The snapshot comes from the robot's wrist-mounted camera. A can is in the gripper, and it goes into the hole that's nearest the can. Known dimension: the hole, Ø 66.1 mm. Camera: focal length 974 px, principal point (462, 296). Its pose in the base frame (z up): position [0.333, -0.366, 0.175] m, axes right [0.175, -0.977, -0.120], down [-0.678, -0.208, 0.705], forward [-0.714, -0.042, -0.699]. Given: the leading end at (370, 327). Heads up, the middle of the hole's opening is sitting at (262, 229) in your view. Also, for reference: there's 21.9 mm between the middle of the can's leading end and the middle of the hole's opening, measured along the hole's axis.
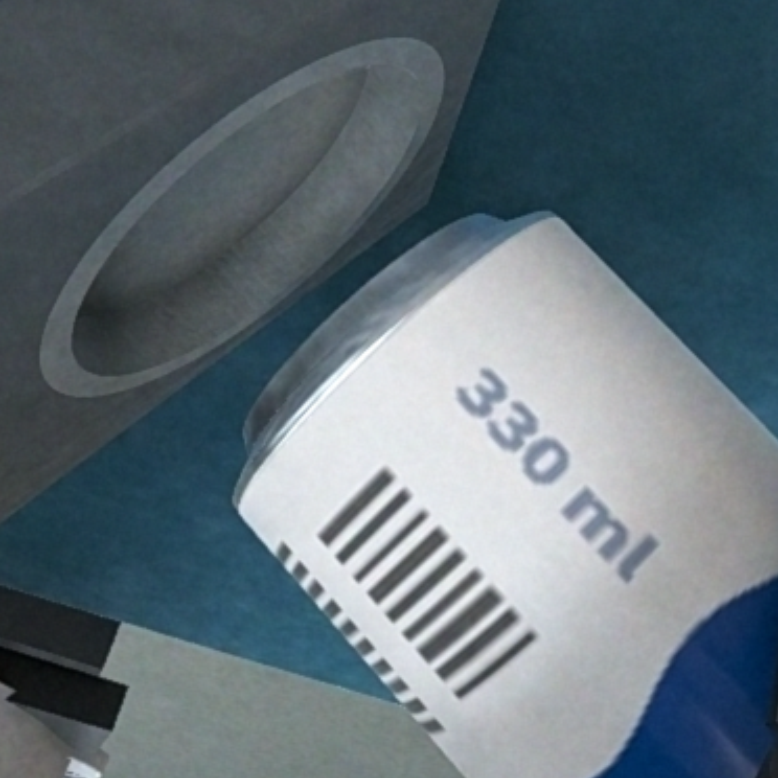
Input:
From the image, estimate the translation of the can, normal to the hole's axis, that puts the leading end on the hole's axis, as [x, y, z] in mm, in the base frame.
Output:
[2.4, 1.8, 3.8]

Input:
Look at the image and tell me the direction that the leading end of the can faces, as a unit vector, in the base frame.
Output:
[0.26, 0.81, -0.53]

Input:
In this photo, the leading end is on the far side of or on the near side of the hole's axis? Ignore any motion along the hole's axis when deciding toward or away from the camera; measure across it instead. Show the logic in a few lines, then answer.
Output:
Leading end at (370, 327), hole at (262, 229)
Gap along the axis ≈ 21.9 mm
Pushed straight in, it lands at (279, 226)
Its miss has a component of 9.4 px to the far side
Scale that way ≈ 2.15 px/mm
Offset = 9.4 / 2.15 = 4.4 mm
Answer: Far side

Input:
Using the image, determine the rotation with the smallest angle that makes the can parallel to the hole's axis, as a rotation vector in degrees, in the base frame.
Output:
[0, 0, 0]

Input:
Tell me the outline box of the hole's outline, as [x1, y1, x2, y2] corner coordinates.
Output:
[72, 65, 422, 376]

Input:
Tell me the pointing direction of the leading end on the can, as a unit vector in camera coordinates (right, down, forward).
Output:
[-0.68, -0.72, 0.15]

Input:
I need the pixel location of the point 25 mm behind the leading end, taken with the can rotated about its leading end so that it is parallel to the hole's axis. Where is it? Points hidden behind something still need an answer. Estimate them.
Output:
(479, 447)
